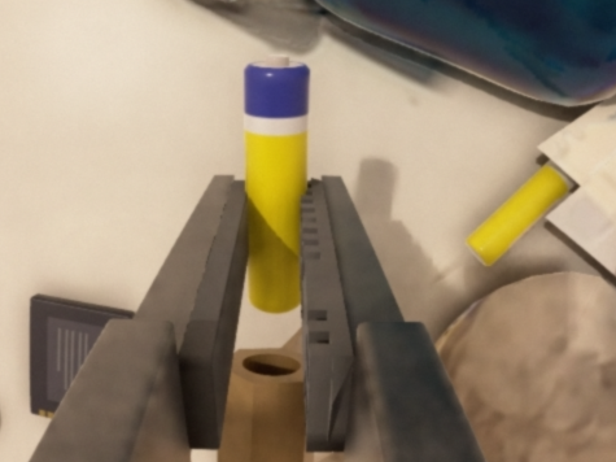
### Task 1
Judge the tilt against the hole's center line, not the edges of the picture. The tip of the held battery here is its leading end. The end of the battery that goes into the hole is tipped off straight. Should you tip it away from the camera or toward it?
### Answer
toward
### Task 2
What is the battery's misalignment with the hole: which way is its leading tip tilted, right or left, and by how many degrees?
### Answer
Right, 3 degrees
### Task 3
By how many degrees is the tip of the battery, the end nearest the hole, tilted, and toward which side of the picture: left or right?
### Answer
3° to the right
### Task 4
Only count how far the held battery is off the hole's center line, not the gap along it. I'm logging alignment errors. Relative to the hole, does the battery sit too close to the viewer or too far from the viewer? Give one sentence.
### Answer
It sits too far from the viewer.
